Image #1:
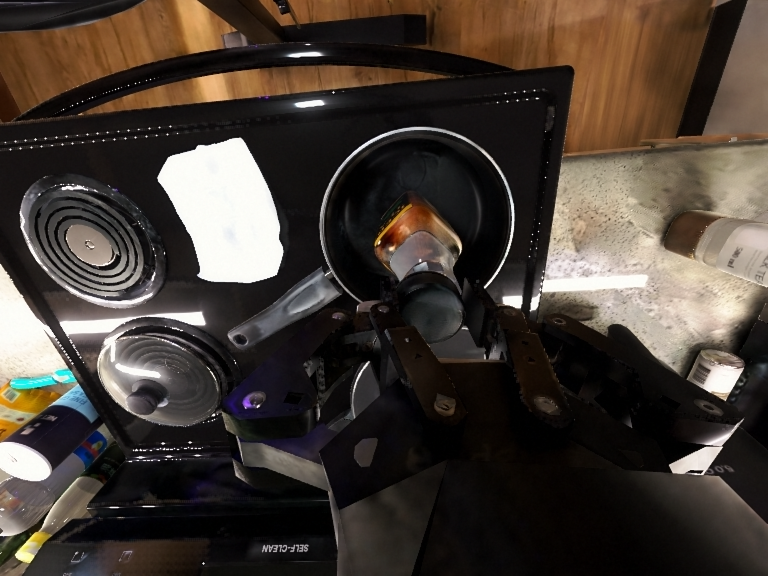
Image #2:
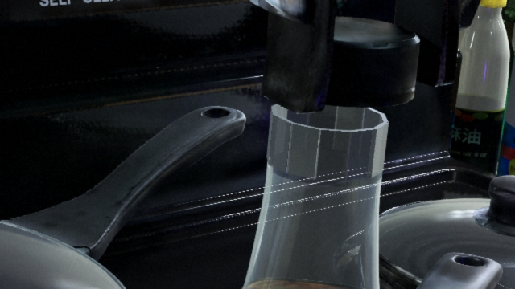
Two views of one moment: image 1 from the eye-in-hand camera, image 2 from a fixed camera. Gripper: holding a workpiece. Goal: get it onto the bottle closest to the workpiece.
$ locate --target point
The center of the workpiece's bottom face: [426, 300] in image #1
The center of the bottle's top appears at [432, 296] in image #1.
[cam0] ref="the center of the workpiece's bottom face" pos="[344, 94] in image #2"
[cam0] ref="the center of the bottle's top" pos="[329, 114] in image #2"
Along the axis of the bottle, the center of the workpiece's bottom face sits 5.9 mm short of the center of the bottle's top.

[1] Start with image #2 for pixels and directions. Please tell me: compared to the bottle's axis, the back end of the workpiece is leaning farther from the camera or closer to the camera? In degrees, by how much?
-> 0°
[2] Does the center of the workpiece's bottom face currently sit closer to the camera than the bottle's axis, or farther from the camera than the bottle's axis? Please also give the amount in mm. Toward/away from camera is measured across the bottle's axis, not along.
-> 2.6 mm farther
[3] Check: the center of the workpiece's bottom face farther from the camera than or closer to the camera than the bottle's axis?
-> Farther
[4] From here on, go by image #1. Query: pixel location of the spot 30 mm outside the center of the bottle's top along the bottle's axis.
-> [440, 322]
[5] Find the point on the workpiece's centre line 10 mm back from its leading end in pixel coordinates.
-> [428, 308]
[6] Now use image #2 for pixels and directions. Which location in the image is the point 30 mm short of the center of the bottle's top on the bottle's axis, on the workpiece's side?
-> [340, 13]
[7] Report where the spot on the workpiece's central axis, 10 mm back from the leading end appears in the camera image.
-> [347, 60]
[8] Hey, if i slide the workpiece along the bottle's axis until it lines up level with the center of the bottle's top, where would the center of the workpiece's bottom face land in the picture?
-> [342, 113]
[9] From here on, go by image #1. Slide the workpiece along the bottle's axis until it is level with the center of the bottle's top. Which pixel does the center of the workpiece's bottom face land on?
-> [425, 295]
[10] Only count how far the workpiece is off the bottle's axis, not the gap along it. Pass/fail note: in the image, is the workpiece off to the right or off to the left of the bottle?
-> Off to the left
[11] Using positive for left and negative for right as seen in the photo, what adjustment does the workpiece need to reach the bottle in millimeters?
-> -4.2 mm
